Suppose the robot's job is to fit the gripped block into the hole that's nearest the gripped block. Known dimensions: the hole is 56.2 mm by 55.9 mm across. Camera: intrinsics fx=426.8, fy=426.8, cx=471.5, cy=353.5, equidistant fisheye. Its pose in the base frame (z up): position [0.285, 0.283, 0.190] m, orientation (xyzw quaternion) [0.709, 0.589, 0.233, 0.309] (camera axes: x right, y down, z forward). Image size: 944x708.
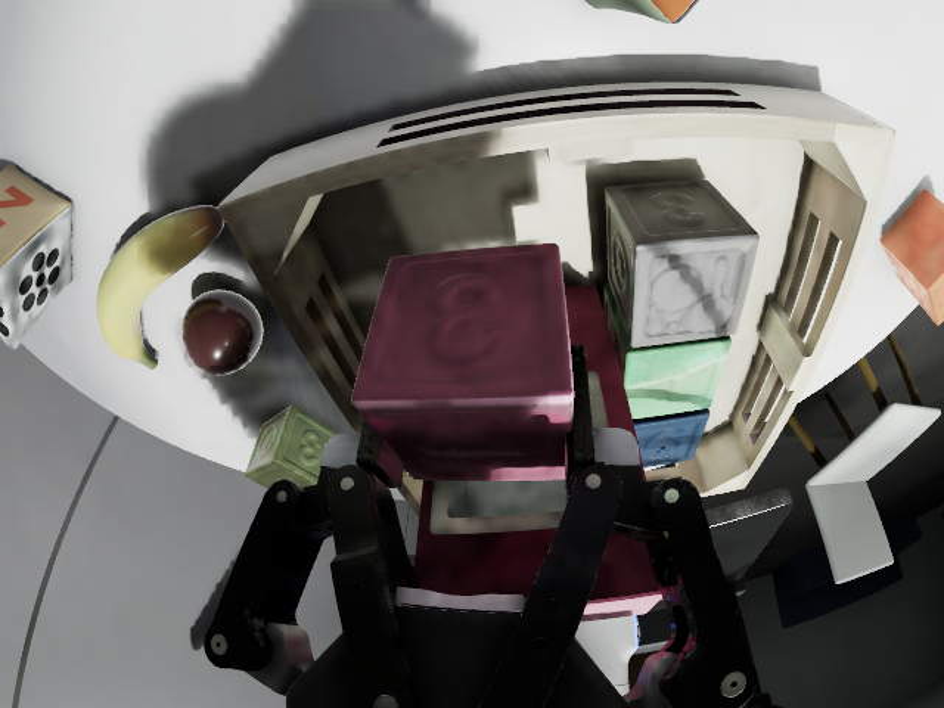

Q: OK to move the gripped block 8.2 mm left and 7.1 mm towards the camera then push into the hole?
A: Not yet. That move goes the wrong way. Swing the gripped block's tail end 8° away from the camera, pivoting on its leading end. Turn it 3° counterclockwise, as seen from its tail end. Shift the gripped block 8.2 mm right and 7.1 mm towards the camera. Then push it straight in.
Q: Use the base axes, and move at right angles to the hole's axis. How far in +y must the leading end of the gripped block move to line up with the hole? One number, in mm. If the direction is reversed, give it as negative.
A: 9.3
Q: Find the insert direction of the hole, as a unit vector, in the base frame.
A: [1.00, 0.00, 0.00]
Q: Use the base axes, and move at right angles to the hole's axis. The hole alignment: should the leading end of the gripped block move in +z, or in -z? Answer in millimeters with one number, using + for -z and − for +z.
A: -5.6
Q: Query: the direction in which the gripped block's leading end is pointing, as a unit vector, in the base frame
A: [0.99, -0.03, -0.13]
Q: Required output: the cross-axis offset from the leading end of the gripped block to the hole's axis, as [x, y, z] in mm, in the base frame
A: [0.0, 9.3, 5.6]
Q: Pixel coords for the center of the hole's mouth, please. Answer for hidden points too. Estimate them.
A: (522, 446)
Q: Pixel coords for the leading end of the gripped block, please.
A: (491, 413)
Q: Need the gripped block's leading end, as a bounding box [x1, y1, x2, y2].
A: [412, 351, 568, 481]
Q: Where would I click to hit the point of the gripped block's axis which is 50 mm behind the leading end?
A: (467, 323)
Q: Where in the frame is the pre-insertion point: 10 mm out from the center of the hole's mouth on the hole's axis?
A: (519, 432)
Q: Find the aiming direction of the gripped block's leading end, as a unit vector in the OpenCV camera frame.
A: [0.17, 0.59, 0.79]
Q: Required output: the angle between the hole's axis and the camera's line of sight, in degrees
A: 32°
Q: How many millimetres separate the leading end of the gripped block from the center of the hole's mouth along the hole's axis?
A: 16.1 mm
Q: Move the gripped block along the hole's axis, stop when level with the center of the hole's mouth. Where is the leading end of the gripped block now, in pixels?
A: (498, 437)
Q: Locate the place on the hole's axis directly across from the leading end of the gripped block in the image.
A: (517, 423)
